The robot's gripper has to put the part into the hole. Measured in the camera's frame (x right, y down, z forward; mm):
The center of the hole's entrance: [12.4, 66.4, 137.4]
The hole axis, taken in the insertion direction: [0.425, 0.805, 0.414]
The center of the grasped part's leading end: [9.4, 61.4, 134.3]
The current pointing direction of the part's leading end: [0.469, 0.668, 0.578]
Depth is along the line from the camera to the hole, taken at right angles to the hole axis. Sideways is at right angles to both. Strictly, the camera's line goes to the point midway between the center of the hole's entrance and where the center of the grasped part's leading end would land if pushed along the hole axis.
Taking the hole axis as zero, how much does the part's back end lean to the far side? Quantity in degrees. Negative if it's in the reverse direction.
-10

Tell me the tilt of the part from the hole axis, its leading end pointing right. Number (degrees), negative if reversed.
8

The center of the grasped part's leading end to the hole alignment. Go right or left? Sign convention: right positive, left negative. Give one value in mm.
0.5
